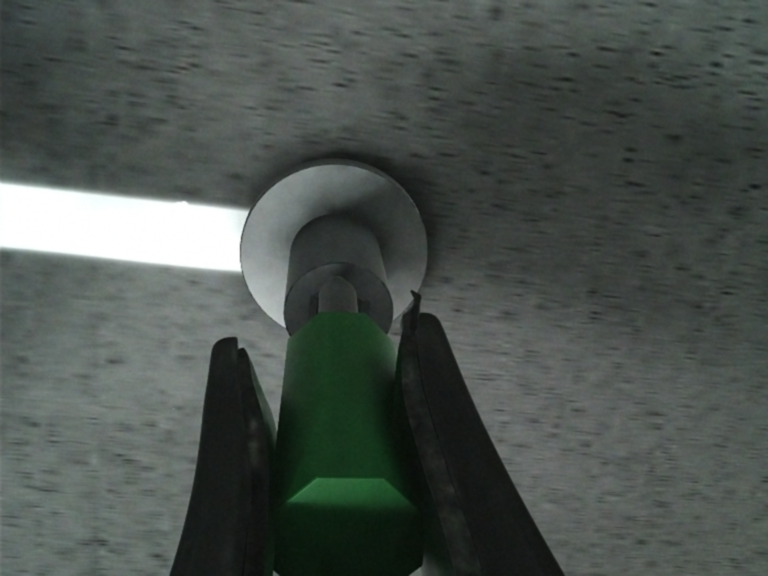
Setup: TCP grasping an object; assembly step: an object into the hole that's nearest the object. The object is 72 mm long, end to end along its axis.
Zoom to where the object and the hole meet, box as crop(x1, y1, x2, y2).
crop(230, 200, 420, 390)
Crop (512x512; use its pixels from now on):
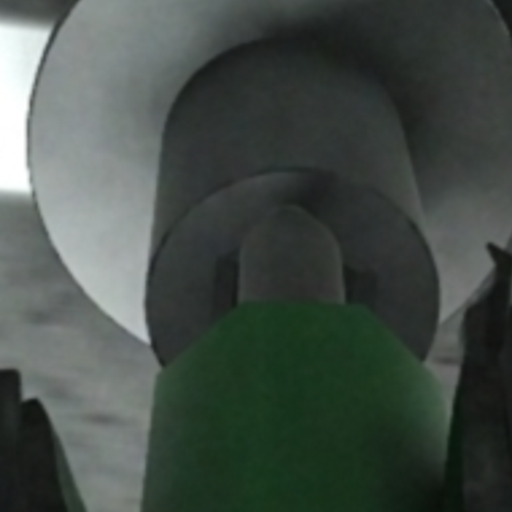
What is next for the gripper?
Shift the object 7 mm to the far side. Then slide it straight in.
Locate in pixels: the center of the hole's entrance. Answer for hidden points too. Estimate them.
[293, 307]
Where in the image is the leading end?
[288, 223]
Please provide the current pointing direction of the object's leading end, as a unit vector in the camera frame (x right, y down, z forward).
[-0.08, -0.37, 0.93]
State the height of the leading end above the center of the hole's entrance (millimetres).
1 mm
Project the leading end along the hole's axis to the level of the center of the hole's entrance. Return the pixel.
[288, 218]
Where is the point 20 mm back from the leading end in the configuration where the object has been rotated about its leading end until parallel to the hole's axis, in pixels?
[296, 340]
